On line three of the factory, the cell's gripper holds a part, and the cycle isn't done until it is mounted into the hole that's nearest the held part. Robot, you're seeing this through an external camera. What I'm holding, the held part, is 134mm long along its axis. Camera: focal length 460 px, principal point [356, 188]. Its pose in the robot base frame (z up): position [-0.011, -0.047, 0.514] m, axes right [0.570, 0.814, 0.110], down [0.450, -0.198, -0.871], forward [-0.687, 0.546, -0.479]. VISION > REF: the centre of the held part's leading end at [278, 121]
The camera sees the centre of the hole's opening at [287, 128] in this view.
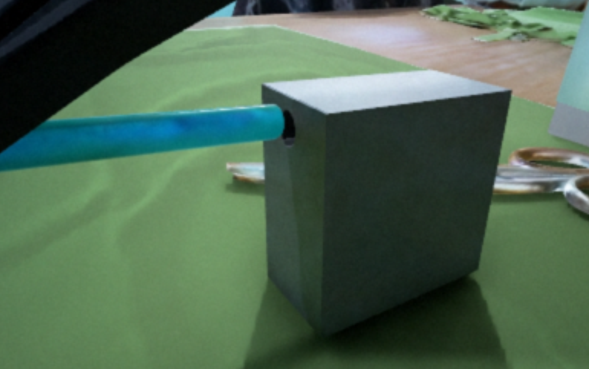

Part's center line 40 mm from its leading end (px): [70, 141]
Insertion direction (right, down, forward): [0.81, -0.20, 0.55]
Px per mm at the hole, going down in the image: 4.4
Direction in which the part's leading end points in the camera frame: [0.81, -0.17, 0.56]
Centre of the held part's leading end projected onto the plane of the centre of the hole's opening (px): [289, 119]
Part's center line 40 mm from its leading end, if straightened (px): [72, 148]

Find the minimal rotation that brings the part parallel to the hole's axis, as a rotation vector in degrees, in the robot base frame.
[2, 0, 0]

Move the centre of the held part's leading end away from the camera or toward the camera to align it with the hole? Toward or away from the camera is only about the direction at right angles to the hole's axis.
Away

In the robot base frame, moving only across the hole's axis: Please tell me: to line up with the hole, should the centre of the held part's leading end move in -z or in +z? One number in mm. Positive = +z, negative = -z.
-2.5

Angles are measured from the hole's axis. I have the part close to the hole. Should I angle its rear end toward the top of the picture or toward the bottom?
Bottom

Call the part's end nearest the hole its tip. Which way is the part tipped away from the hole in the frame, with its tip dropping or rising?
dropping

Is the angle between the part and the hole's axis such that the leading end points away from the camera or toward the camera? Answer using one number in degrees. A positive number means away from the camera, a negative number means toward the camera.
1
